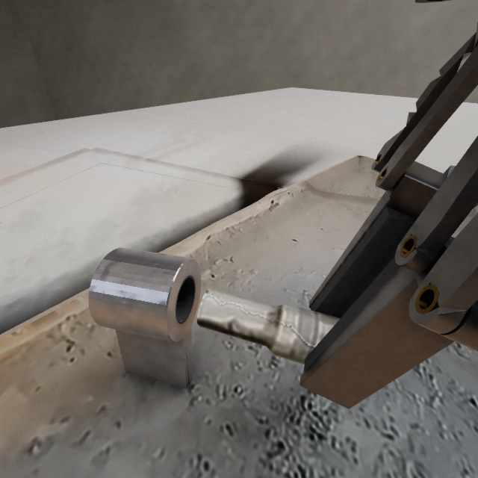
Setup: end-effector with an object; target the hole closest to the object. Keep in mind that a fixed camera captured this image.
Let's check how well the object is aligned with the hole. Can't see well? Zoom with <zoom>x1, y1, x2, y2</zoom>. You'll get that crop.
<zoom>120, 260, 330, 470</zoom>
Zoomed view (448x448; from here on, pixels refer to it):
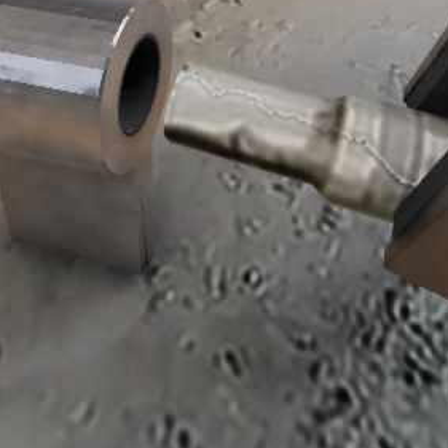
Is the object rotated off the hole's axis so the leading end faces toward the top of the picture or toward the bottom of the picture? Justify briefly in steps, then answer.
Leading end at x=178, y=99
50 mm back along its center line: x=407, y=166
If it were straight, that would be at x=413, y=143
The difference has a component of 24.0 px toward the bottom of the picture
At about 5.11 px/mm, that's 24.0 / 5.11 = 4.7 mm
Its tail end leans asin(4.7 / 50) = 5° that way, so its leading end points toward the top of the picture
Final answer: up
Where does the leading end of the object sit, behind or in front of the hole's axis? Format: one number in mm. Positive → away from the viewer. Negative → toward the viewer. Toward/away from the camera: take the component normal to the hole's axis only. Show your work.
Leading end at x=178, y=99, hole at x=140, y=84
Gap along the axis ≈ 8.7 mm
Pushed straight in, it lands at x=141, y=92
Its miss has a component of 2.5 px away from the viewer
Scale that way ≈ 1.62 px/mm
Offset = 2.5 / 1.62 = 1.5 mm
Final answer: 1.5
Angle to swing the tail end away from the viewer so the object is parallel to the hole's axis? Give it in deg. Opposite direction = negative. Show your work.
If it were straight, the object would be seen about 73° from end-on
It's seen about 77° from end-on
Its tail end leans 77 - 73 = 4° away from the viewer, so its leading end points toward the viewer
Final answer: -4
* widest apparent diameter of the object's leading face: 84 px
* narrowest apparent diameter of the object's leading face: 18 px
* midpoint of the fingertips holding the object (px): x=445, y=181
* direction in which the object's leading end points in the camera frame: [-0.96, -0.23, 0.17]
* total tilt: 7 deg
